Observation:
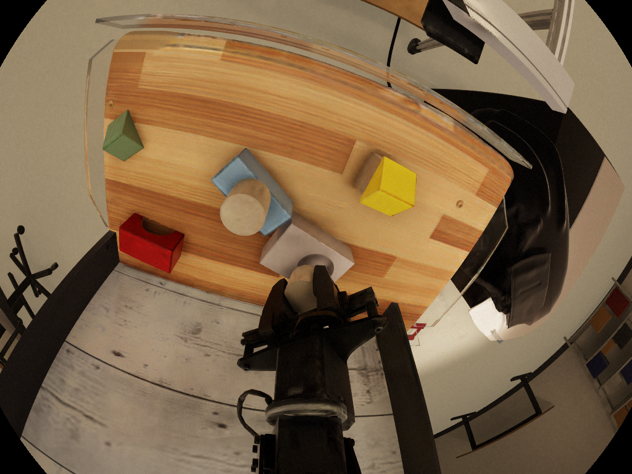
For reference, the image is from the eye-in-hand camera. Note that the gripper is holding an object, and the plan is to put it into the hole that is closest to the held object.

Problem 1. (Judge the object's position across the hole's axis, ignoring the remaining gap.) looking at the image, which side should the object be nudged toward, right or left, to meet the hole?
right
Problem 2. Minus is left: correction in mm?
6.9 mm
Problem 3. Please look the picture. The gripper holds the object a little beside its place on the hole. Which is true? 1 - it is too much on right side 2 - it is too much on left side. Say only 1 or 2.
2
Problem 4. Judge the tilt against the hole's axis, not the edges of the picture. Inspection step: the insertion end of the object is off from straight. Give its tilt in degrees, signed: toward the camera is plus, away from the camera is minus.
-17°
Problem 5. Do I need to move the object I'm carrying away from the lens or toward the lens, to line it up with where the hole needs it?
I need to move it toward the lens.
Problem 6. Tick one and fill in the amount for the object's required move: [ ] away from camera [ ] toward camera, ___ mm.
Toward camera, 1.7 mm
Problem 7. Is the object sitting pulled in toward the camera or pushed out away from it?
Pushed out away from the camera, 1.7 mm.
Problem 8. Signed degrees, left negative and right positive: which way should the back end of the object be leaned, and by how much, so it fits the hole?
+6°
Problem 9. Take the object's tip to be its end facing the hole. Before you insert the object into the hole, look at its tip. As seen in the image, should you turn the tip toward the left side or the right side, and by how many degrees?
The left side, 6 degrees
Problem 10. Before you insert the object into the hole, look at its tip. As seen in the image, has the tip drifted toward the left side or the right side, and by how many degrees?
The right side, 6 degrees
